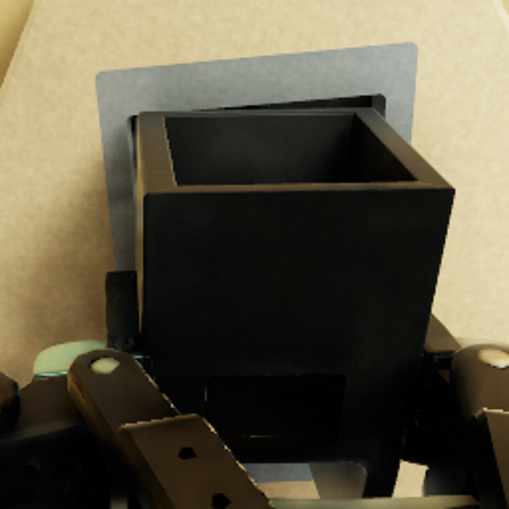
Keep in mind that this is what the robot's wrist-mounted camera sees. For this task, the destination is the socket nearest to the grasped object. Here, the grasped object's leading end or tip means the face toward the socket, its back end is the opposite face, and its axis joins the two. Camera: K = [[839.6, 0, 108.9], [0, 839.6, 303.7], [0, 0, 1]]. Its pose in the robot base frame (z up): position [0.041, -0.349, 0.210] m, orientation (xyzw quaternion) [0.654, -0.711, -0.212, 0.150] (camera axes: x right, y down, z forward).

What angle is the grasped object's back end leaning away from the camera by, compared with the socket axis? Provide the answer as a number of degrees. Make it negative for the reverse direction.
0
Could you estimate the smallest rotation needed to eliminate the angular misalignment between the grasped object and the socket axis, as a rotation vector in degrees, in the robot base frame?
[-4, -1, 0]
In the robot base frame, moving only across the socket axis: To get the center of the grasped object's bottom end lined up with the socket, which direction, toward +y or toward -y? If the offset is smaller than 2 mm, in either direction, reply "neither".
-y
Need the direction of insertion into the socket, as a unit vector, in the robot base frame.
[0.00, 0.00, -1.00]
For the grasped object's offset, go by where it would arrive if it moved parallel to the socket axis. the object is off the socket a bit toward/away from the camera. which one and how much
toward, 3 mm
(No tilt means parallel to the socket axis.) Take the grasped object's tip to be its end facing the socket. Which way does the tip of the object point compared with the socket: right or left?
Left
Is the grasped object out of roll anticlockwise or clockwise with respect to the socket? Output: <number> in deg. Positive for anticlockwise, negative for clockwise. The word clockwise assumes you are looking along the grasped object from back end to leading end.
-5
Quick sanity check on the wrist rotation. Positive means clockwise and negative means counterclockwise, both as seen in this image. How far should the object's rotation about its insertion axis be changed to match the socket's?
-5°
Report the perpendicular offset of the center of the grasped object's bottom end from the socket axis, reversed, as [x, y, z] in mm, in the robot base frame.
[-2.1, -3.5, 0.0]
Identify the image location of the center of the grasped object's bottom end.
(241, 299)
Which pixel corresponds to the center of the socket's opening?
(257, 299)
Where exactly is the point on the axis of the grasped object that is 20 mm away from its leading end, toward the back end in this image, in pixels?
(256, 349)
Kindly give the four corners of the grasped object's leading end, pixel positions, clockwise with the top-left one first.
(136, 109), (376, 107), (325, 451), (134, 452)
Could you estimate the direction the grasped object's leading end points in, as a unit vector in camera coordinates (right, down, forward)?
[-0.01, -0.48, 0.88]
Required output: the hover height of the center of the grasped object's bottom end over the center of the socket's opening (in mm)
3
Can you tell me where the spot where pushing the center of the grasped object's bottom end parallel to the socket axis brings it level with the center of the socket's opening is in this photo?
(240, 291)
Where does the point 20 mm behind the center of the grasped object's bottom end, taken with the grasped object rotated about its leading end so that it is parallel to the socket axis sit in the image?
(249, 351)
